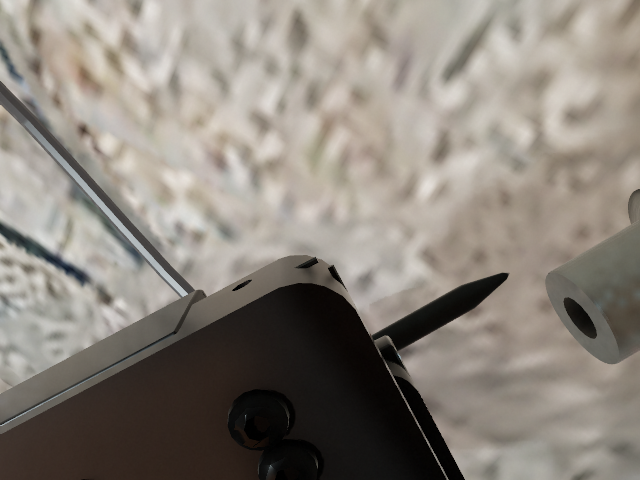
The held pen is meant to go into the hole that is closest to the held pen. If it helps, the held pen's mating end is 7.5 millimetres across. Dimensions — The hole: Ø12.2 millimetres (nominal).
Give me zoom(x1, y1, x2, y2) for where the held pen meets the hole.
zoom(390, 170, 620, 400)
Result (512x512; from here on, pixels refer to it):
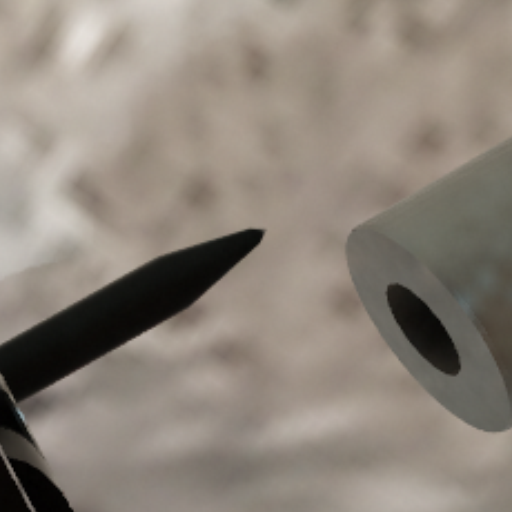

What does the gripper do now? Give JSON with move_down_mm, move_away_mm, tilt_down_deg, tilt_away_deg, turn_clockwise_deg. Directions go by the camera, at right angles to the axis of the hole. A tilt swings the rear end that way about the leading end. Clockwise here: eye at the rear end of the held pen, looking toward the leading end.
{"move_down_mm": 19.3, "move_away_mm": -8.1, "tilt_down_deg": 1, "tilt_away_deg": 0, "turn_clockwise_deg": 0}

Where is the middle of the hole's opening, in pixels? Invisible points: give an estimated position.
(422, 329)

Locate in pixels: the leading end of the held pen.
(267, 228)

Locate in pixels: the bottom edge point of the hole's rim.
(455, 376)

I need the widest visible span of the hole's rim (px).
114 px

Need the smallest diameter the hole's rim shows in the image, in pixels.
37 px

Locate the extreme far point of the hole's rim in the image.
(404, 335)

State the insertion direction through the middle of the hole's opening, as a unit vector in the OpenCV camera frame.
[0.87, -0.50, 0.03]

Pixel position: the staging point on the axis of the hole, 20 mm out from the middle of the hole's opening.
(275, 415)

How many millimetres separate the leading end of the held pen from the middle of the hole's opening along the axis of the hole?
6 mm

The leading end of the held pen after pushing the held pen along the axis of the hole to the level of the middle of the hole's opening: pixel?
(307, 205)

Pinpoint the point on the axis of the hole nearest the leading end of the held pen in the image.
(379, 354)
